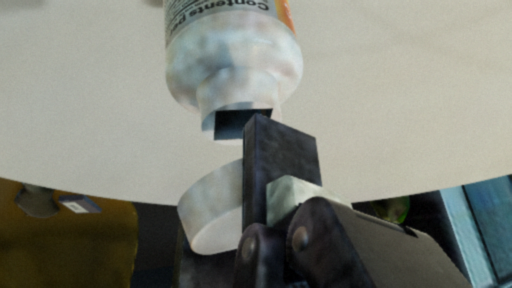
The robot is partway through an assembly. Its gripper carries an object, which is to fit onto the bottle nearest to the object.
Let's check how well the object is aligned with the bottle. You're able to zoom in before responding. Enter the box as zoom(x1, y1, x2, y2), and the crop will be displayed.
zoom(70, 0, 320, 250)
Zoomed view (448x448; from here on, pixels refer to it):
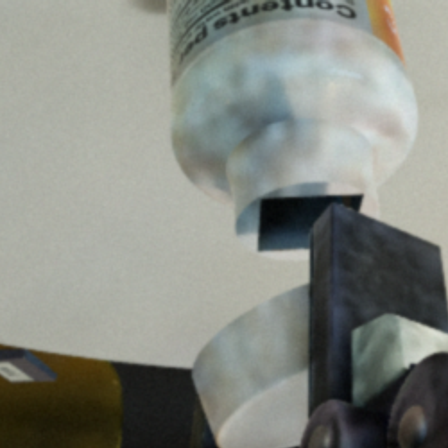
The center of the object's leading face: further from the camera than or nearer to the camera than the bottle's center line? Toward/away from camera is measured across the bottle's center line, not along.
Nearer
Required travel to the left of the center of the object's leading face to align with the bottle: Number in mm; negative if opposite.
-4
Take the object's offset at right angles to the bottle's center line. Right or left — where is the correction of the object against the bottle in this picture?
Right
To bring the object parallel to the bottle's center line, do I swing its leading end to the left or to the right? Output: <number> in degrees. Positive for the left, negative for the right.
-16
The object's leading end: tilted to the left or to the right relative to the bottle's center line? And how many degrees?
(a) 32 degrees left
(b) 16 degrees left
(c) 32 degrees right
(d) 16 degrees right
b
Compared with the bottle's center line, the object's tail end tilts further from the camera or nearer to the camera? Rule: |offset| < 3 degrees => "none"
none
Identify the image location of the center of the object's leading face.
(300,337)
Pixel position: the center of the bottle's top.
(308,224)
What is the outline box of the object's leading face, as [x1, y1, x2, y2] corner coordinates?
[192, 272, 401, 394]
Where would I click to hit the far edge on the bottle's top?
(312,259)
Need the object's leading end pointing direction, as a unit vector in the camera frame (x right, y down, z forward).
[-0.40, -0.81, 0.44]
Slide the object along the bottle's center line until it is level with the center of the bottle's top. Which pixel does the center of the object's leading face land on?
(281,184)
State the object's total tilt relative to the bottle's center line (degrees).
16
